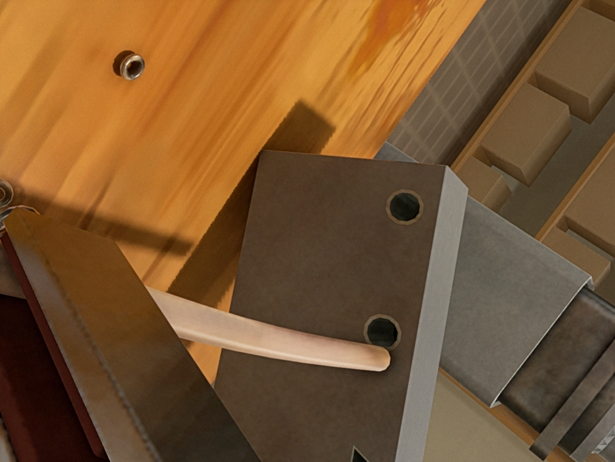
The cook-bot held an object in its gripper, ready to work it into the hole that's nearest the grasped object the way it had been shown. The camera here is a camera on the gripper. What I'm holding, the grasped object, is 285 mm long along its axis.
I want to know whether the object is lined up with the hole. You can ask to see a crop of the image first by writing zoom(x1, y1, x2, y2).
zoom(310, 300, 430, 420)
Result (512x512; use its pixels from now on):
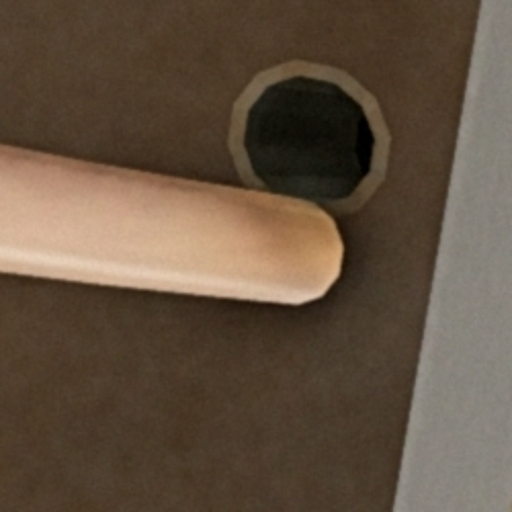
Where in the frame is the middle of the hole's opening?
(308, 140)
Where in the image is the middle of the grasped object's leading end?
(295, 250)
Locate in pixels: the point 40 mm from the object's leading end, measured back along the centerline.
(68, 221)
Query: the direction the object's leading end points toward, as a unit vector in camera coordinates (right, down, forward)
[0.50, 0.22, 0.84]
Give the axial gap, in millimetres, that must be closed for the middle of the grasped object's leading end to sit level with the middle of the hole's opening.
4 mm
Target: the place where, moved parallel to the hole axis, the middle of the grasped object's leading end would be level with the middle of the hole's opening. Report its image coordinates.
(309, 249)
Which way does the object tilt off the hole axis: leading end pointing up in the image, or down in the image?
Down
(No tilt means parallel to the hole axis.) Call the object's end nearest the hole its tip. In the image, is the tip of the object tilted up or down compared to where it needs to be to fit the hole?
down
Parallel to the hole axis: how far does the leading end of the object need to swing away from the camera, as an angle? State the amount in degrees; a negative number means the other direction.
5
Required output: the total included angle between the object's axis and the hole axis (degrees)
6°
